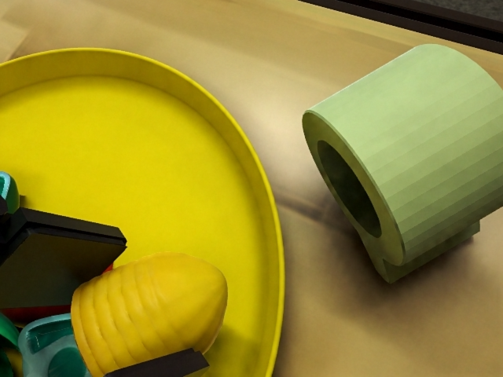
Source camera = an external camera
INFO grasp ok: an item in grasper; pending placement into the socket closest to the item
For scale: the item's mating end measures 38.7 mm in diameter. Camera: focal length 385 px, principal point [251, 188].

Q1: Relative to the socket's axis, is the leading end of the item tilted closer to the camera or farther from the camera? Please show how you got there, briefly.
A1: If it were straight, the item would be seen about 99° from end-on
It's seen about 96° from end-on
Its rear end leans 99 - 96 = 3° closer to the camera, so its leading end points farther from the camera
So: farther
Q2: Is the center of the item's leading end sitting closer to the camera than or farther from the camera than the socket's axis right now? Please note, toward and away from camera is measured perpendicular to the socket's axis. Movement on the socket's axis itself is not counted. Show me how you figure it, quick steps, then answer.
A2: Leading end at [223, 276], socket at [347, 188]
Gap along the axis ≈ 51.4 mm
Pushed straight in, it lands at [358, 197]
Its miss has a component of 4.8 px closer to the camera
Scale that way ≈ 0.68 px/mm
Offset = 4.8 / 0.68 = 7.1 mm
So: closer
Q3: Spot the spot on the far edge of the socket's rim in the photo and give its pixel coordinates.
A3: [338, 195]
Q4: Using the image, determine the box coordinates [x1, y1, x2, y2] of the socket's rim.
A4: [317, 140, 381, 237]
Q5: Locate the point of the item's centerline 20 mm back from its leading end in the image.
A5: [169, 307]
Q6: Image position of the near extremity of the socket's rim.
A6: [359, 180]
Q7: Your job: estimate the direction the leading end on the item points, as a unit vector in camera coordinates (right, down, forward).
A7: [0.87, -0.49, 0.06]
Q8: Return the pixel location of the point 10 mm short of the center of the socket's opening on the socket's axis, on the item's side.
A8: [322, 203]
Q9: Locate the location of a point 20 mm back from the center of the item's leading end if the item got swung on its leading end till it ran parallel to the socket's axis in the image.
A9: [171, 307]
